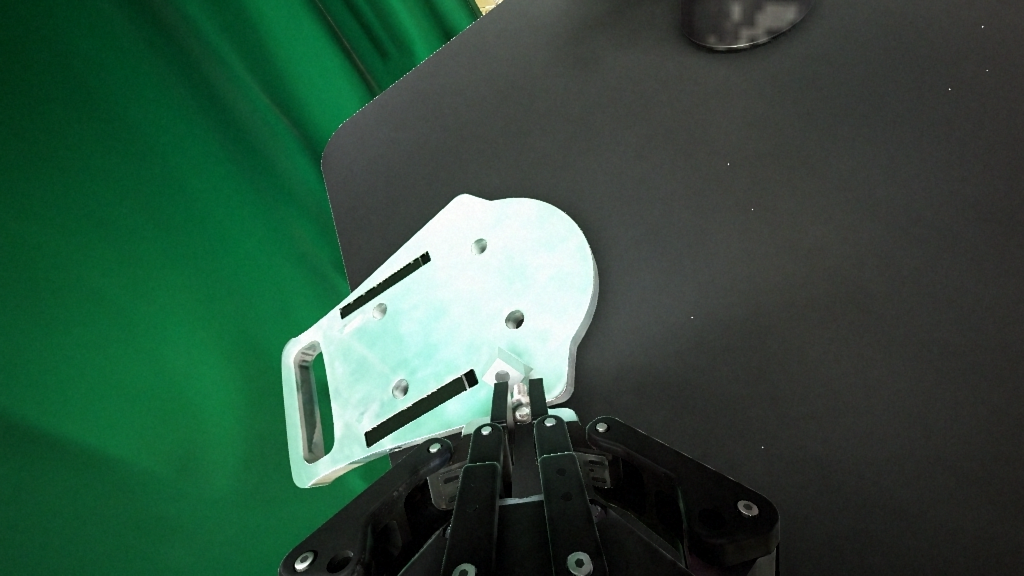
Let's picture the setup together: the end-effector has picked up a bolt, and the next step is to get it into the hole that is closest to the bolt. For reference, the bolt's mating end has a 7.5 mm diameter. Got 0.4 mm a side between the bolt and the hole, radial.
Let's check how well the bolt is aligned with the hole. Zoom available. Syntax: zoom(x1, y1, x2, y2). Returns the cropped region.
zoom(480, 340, 580, 440)
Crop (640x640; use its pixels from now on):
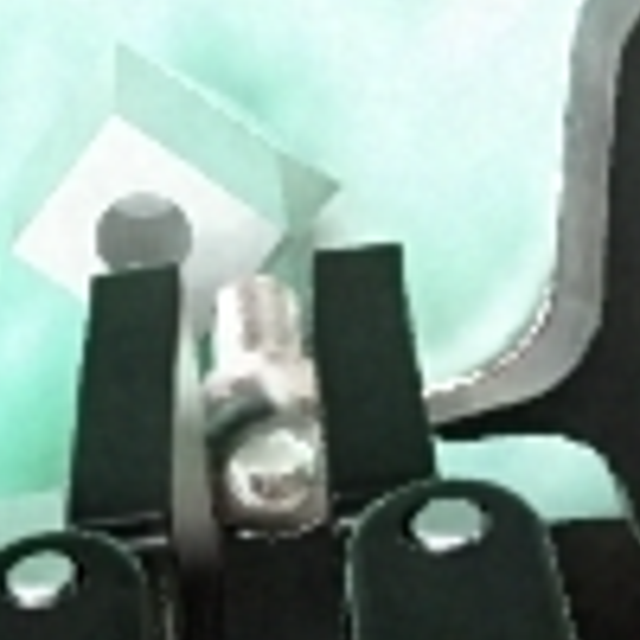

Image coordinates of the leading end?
(256, 316)

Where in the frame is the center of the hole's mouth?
(144, 238)

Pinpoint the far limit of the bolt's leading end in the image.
(259, 357)

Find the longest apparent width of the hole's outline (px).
99 px

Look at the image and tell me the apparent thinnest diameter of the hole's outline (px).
93 px

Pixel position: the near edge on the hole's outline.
(141, 191)

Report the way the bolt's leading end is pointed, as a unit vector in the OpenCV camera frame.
[-0.03, -0.21, 0.98]

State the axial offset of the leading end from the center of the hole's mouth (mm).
1 mm

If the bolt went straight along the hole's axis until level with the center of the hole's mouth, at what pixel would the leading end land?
(256, 312)

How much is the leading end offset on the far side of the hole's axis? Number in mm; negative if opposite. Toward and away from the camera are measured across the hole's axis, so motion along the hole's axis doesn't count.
+7

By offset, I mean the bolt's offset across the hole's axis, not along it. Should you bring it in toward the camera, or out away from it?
In toward the camera

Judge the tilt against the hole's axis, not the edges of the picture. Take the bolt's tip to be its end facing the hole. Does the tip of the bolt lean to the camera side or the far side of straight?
It leans to the camera side, by 3°.

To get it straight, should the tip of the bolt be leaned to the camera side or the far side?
Lean it 3° to the far side.
